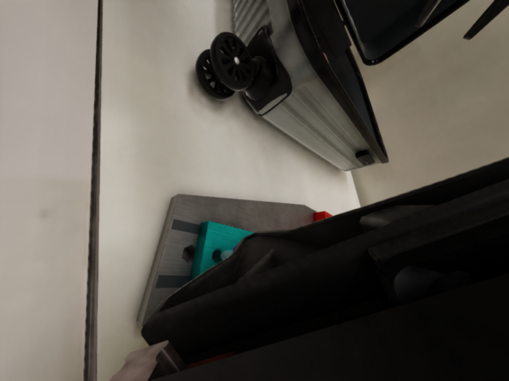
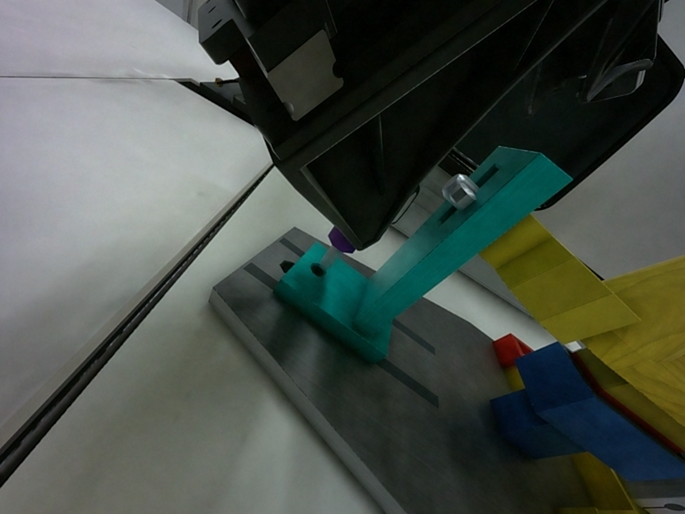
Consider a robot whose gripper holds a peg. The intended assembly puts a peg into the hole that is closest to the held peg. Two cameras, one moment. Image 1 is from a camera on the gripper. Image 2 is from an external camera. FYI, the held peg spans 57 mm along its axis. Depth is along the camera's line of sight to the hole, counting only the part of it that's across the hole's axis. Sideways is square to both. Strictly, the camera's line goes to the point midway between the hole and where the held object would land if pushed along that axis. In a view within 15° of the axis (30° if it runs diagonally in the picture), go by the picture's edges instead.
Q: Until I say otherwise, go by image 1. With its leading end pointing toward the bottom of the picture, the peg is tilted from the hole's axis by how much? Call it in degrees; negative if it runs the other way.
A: 0

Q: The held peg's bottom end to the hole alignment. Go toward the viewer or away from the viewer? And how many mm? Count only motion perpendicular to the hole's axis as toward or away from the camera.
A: toward, 1.8 mm

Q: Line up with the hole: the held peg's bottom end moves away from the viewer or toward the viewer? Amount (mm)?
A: toward, 1.8 mm

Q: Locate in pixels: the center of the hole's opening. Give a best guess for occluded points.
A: [218, 255]

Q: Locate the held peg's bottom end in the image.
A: [222, 255]

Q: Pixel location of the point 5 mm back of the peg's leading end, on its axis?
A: [226, 255]

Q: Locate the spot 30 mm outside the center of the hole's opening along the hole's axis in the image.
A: [242, 255]

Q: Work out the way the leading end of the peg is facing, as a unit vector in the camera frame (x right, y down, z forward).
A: [-0.70, 0.24, 0.67]

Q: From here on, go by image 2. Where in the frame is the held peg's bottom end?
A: [323, 267]

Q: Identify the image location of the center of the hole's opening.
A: [318, 269]

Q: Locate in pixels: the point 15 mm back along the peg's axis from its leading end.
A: [334, 252]

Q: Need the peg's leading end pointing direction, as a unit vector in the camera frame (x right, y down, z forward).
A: [-0.51, 0.66, 0.56]

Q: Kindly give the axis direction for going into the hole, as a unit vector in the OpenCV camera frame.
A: [-0.52, 0.65, 0.55]

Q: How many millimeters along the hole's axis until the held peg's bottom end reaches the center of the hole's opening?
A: 3.9 mm

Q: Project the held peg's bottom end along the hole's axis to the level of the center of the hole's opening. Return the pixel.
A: [320, 271]

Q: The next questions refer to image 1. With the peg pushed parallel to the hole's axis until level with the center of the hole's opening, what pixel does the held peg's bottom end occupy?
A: [220, 255]

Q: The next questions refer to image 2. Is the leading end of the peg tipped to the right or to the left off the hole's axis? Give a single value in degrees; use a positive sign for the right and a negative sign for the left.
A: 0
